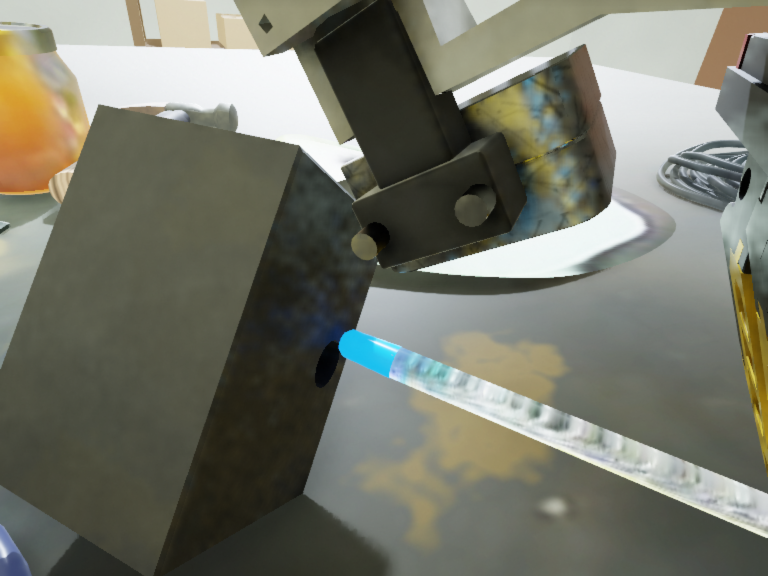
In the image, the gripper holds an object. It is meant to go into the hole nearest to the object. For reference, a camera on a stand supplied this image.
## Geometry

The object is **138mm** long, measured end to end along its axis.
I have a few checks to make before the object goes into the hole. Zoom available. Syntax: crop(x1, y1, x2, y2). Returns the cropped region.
crop(270, 210, 460, 400)
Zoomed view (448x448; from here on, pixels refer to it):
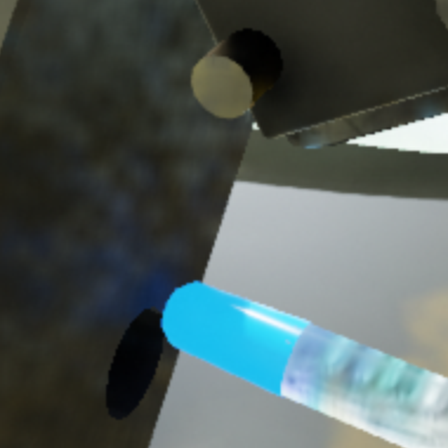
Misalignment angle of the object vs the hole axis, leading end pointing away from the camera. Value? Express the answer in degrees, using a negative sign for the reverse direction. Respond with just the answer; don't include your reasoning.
-3
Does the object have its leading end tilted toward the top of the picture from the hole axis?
yes
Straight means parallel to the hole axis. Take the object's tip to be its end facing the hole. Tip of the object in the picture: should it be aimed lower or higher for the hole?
lower
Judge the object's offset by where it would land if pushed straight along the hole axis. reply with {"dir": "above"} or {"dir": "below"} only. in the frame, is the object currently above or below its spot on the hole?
{"dir": "above"}
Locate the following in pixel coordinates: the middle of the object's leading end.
[172, 308]
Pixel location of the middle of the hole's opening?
[136, 363]
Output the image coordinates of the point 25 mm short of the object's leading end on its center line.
[385, 396]
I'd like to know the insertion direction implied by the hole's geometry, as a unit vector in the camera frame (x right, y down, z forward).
[-0.91, -0.27, 0.32]
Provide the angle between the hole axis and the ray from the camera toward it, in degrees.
68 degrees
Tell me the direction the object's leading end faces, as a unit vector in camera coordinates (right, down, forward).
[-0.90, -0.33, 0.28]
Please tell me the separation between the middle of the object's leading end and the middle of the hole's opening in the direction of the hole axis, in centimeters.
0.22 cm
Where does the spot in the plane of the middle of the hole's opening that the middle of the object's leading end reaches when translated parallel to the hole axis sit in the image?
[154, 302]
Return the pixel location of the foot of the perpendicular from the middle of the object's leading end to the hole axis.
[153, 370]
